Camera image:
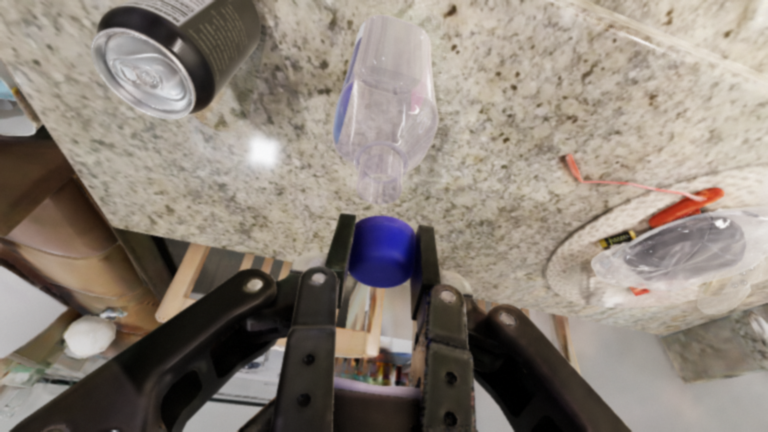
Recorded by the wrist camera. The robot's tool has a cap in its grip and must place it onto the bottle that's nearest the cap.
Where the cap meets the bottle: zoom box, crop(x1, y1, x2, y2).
crop(320, 140, 480, 300)
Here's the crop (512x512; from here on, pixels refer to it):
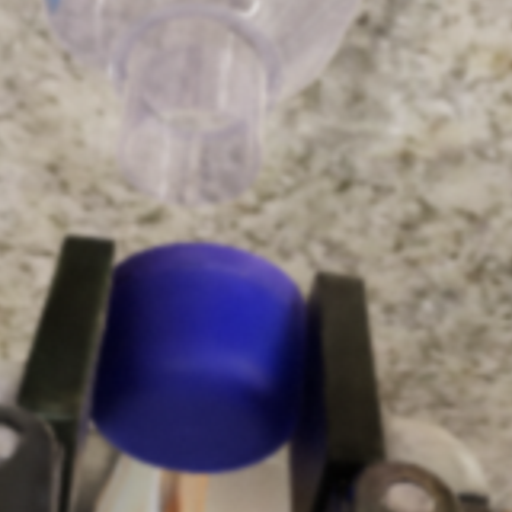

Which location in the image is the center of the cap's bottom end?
(202, 309)

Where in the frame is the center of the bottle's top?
(188, 157)

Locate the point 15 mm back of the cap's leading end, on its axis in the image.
(193, 397)

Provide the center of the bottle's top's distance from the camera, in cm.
16.7 cm

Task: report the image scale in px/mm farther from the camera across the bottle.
4.2

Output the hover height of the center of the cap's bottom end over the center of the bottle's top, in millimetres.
34

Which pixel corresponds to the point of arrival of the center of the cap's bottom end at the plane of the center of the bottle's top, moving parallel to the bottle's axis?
(214, 149)

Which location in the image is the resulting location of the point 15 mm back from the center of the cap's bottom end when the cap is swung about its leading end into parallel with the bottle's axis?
(195, 398)

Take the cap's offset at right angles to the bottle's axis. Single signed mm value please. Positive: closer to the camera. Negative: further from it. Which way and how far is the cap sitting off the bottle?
2
